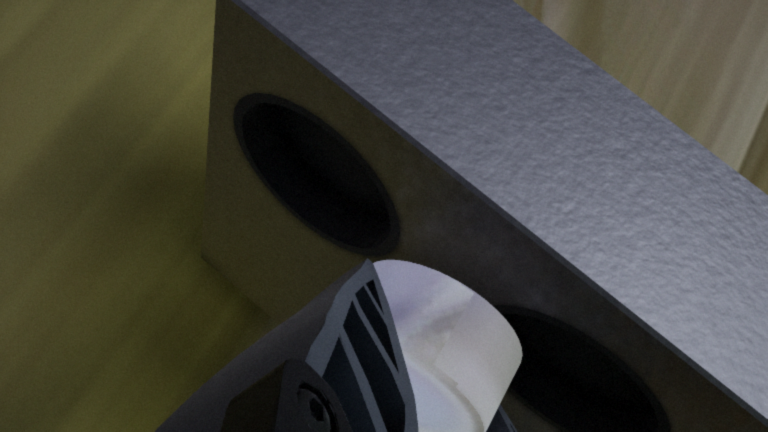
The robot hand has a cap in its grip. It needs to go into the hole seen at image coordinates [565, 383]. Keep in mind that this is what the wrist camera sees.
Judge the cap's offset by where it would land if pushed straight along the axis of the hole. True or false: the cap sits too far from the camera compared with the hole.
False

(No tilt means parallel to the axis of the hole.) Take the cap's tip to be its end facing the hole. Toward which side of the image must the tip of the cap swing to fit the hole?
Right

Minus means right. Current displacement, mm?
21.1 mm

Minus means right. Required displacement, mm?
-21.1 mm

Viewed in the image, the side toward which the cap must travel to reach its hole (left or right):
Right
